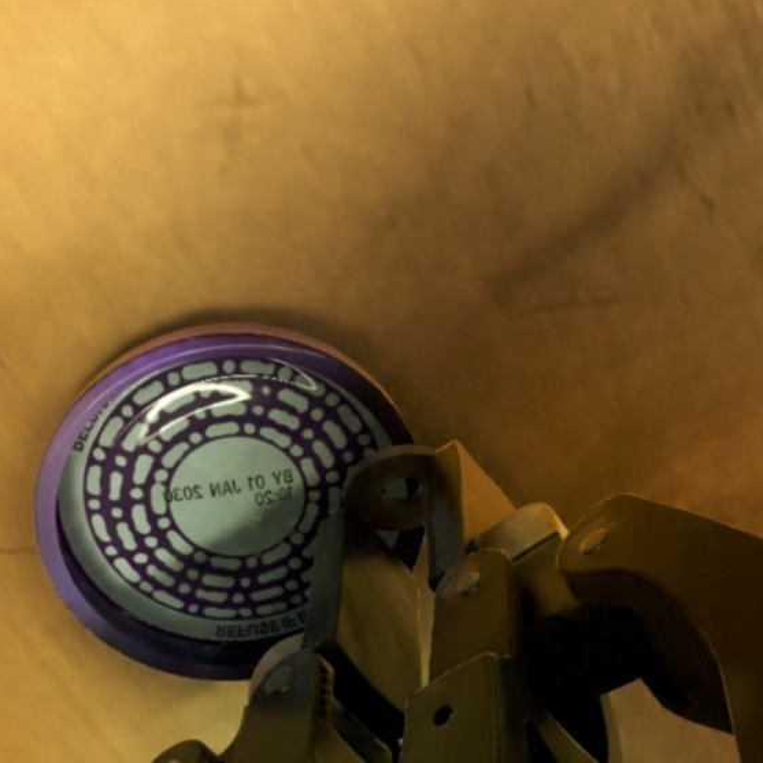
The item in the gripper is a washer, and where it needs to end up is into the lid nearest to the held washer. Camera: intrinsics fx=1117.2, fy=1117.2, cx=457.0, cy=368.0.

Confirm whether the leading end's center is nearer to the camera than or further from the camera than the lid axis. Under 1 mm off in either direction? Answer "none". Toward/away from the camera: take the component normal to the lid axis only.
nearer
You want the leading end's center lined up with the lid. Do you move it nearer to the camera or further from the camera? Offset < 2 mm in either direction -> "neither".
further
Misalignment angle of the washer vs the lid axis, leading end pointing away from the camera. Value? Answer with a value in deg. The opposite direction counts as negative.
-22
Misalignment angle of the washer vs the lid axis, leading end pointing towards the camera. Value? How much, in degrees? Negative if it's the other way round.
22
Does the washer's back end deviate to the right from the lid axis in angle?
yes
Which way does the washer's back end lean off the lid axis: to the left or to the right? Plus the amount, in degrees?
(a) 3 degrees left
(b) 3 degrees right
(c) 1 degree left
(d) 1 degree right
b
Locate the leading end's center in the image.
[399, 484]
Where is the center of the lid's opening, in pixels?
[236, 517]
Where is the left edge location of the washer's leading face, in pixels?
[342, 493]
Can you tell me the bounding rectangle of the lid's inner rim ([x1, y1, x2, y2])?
[55, 355, 407, 663]
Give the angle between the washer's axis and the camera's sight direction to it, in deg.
49
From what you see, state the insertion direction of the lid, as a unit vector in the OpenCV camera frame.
[-0.16, -0.35, 0.92]
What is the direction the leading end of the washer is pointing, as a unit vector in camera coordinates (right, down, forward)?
[-0.22, -0.66, 0.72]
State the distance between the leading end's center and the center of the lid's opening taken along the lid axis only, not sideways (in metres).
0.0043
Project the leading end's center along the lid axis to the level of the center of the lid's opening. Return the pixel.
[397, 473]
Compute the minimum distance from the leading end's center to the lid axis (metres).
0.0287
